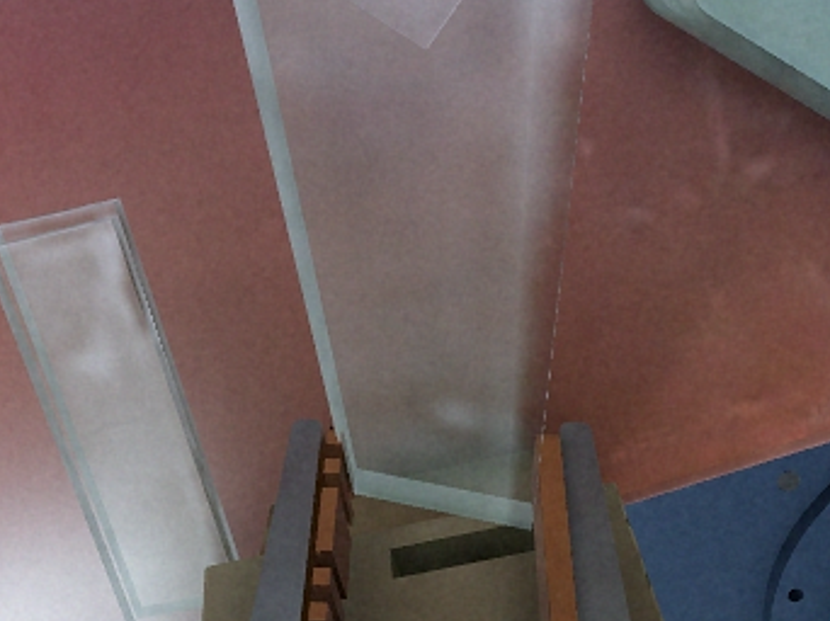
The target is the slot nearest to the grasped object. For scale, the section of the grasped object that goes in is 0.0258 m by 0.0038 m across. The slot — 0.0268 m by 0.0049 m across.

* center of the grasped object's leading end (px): [441, 498]
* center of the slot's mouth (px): [476, 546]
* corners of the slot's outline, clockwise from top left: [389, 549], [560, 514], [568, 543], [392, 579]
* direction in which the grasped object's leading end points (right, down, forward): [0.10, 0.68, 0.73]
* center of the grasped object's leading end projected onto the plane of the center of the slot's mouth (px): [459, 549]
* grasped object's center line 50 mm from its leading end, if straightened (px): [353, 246]

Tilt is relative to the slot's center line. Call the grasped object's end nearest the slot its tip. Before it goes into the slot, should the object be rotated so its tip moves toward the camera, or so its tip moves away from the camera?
It should be rotated so its tip moves toward the camera.

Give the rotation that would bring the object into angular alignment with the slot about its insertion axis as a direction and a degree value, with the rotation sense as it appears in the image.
anticlockwise 21 deg

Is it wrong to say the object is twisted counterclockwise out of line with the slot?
Yes

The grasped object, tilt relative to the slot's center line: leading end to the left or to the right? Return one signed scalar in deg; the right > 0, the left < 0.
-7

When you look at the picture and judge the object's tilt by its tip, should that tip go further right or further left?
The tip should go further right.

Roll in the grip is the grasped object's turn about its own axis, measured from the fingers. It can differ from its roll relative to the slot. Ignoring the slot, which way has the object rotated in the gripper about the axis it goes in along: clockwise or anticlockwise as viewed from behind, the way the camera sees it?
clockwise

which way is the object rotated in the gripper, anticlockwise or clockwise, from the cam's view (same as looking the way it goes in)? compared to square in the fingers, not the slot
clockwise
